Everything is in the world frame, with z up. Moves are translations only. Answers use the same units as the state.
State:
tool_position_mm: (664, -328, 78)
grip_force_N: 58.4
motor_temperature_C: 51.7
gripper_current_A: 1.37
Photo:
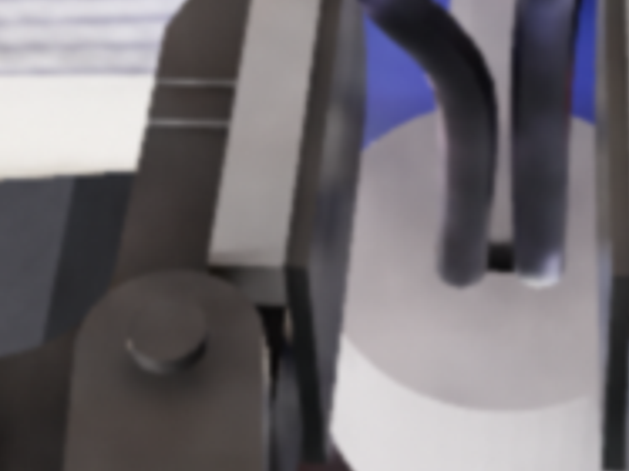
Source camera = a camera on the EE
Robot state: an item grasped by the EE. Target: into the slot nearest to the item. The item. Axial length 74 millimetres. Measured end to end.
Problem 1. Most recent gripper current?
1.37 A
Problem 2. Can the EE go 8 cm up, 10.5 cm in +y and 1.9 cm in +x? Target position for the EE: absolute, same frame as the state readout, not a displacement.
(683, -223, 158)
